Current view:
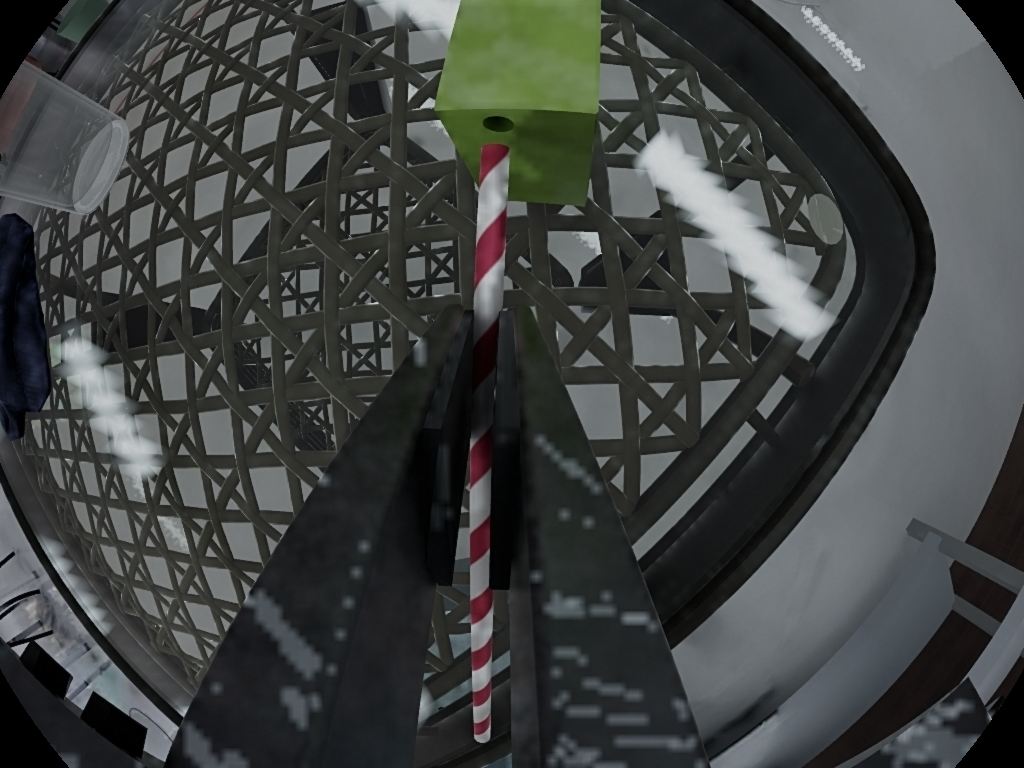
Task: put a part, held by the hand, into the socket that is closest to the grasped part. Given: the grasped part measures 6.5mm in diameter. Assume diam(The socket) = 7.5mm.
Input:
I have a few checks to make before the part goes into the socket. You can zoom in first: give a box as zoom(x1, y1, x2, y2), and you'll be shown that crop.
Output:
zoom(400, 90, 580, 270)
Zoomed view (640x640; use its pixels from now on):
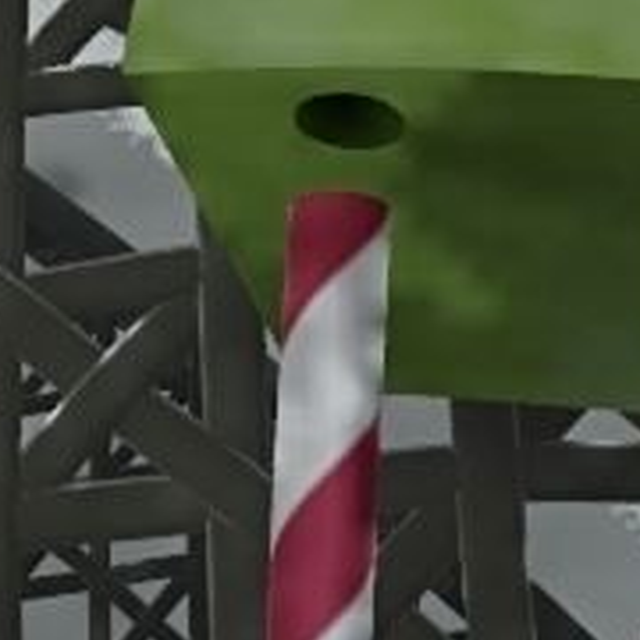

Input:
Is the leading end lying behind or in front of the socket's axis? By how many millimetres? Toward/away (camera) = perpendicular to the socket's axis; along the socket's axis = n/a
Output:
0.4 mm behind

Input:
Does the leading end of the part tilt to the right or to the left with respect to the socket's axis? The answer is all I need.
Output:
left

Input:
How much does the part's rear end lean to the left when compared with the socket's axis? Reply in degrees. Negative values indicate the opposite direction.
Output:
-4

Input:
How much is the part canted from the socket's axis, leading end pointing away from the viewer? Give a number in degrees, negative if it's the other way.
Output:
-5
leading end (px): (339, 209)
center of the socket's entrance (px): (350, 122)
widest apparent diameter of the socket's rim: 115 px
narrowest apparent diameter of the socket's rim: 55 px
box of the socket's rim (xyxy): [292, 93, 407, 149]
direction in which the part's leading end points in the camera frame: [0.04, -0.98, -0.19]
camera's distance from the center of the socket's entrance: 10.1 cm
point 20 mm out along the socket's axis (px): (313, 387)
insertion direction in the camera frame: [0.10, -0.99, -0.09]
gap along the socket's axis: 6.7 mm
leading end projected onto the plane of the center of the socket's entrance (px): (351, 125)
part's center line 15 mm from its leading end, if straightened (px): (312, 415)
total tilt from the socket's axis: 7 degrees
